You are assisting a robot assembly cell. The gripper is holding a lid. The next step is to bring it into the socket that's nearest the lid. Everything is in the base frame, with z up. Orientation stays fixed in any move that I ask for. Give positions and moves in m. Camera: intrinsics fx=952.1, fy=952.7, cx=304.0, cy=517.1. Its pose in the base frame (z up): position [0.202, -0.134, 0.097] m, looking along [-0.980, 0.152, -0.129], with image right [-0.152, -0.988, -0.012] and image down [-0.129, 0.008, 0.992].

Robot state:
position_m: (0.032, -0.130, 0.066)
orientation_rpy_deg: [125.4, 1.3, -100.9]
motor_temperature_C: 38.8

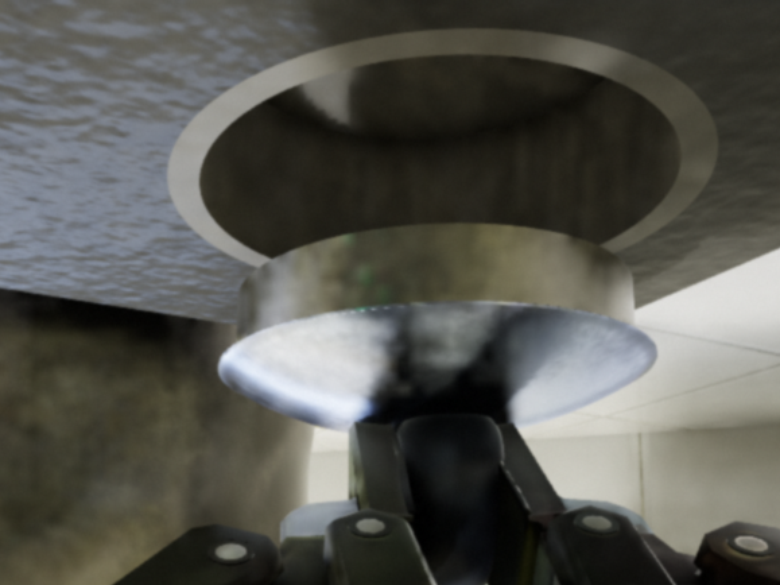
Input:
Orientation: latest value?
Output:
[125.4, 1.3, -100.9]

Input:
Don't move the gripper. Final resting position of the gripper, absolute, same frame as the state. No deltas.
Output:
(0.032, -0.130, 0.066)

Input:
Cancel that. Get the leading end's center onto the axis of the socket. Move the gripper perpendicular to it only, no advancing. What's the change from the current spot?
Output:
(0.015, -0.001, 0.000)
